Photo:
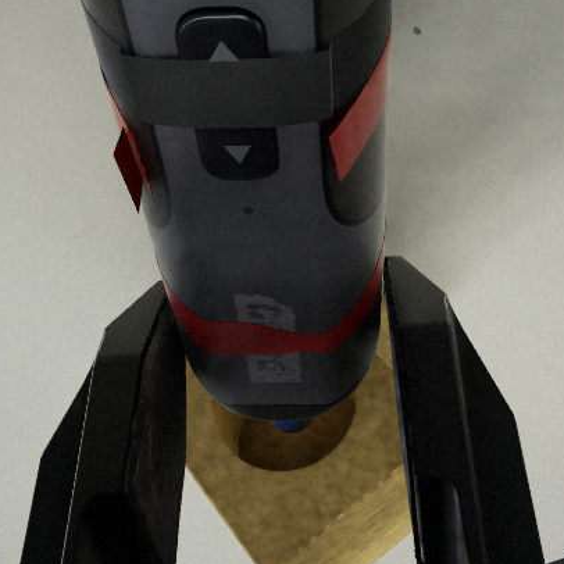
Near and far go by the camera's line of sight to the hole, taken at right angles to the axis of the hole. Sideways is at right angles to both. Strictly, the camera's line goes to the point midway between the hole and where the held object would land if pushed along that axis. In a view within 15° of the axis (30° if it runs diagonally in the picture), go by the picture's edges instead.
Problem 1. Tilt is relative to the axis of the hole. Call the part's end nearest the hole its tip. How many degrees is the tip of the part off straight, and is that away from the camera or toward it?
2°, toward the camera
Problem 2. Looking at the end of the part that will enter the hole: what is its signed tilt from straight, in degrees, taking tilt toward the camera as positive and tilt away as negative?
2°
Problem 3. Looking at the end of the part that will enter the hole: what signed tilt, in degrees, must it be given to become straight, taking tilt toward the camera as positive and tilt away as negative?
-2°
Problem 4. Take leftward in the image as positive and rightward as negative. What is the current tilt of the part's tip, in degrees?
8°
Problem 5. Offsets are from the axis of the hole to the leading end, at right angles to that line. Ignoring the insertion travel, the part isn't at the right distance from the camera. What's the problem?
It's too close to the camera.
